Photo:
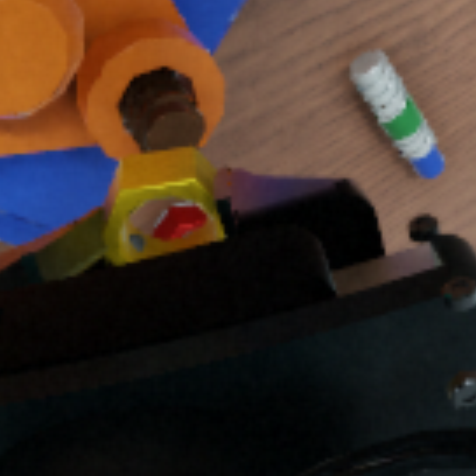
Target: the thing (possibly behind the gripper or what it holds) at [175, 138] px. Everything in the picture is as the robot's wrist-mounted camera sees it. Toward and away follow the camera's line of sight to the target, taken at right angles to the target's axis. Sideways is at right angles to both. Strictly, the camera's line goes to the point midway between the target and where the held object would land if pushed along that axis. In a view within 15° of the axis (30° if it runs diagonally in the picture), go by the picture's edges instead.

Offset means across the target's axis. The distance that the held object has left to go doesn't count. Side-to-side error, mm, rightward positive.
-10.2 mm
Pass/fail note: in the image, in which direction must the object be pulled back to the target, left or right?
Right
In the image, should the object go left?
No
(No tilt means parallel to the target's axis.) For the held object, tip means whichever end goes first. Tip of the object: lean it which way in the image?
Left
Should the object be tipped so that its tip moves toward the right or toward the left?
Its tip should move toward the left.
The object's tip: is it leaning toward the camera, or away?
away
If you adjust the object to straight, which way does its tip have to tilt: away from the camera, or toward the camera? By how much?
Toward the camera, 8 degrees
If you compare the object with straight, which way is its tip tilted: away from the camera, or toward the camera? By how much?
Away from the camera, 8 degrees
